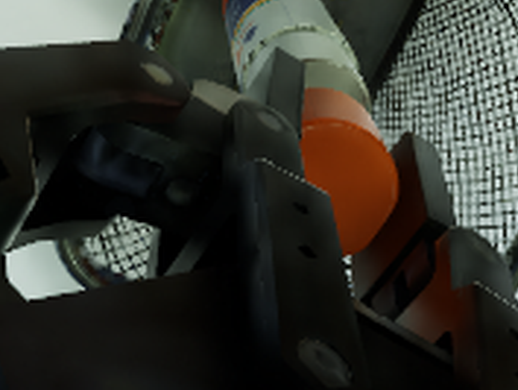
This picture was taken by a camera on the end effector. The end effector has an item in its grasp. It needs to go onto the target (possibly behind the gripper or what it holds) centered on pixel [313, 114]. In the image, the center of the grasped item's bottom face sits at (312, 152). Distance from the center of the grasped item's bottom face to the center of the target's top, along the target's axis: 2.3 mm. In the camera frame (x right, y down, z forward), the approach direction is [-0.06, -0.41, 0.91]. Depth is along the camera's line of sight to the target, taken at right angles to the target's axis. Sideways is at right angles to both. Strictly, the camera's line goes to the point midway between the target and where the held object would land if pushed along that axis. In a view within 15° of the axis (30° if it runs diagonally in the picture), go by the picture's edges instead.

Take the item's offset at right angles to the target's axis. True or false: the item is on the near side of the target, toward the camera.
False
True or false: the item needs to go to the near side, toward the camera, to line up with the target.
True
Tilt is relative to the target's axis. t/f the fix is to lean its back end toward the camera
false
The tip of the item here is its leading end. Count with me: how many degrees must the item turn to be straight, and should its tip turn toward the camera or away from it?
7 degrees, toward the camera.
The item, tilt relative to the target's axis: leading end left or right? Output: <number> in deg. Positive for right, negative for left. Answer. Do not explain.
1
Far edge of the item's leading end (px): (335, 211)
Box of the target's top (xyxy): [254, 57, 371, 168]
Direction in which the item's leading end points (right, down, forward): [0.01, -0.31, 0.95]
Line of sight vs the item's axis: 17°
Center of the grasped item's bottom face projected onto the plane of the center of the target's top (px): (311, 148)
